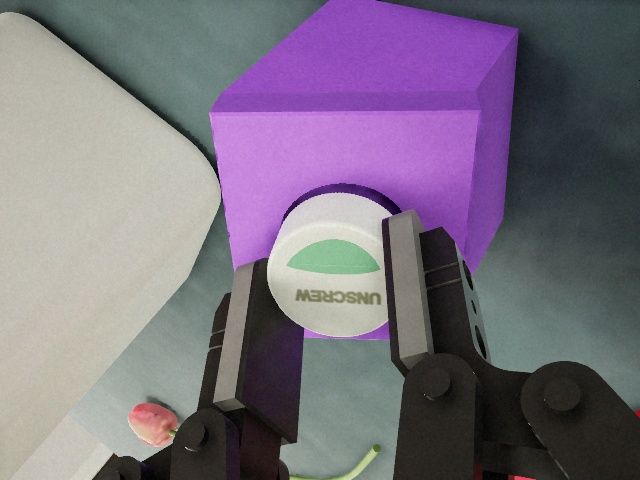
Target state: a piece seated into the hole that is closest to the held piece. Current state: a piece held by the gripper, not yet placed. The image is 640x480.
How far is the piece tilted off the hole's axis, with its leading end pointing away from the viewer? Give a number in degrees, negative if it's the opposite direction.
3
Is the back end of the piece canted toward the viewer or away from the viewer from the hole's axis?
Toward
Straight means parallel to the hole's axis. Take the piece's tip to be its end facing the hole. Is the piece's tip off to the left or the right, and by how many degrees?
The right, 5°
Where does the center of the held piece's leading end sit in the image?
[342, 251]
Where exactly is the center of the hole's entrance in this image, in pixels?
[344, 241]
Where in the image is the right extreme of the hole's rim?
[411, 248]
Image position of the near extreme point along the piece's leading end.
[348, 192]
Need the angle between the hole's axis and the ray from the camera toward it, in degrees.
35°
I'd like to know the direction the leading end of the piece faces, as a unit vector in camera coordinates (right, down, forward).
[0.16, -0.51, 0.85]
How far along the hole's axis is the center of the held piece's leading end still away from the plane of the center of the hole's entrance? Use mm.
4.0 mm
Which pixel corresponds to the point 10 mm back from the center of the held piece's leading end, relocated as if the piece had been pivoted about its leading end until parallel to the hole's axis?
[340, 277]
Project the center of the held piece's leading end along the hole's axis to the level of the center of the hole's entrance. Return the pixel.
[343, 242]
